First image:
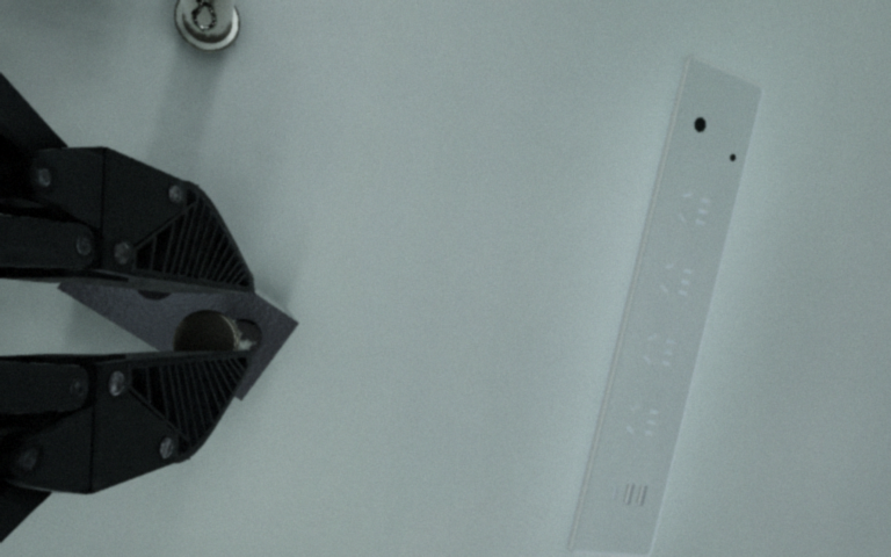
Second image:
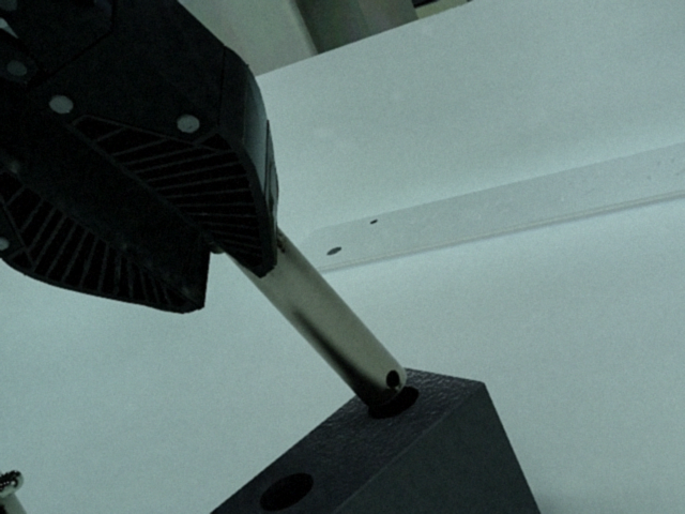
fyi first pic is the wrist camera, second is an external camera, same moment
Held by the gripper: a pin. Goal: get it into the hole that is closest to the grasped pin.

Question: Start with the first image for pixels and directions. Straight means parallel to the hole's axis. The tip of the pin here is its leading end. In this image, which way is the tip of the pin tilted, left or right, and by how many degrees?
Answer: Right, 12 degrees
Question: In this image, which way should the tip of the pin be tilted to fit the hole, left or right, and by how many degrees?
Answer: Left, 12 degrees
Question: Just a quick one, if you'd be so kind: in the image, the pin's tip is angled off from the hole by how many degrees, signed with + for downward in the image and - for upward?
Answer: +11°
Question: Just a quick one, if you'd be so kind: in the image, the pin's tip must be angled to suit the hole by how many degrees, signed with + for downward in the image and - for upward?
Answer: -11°
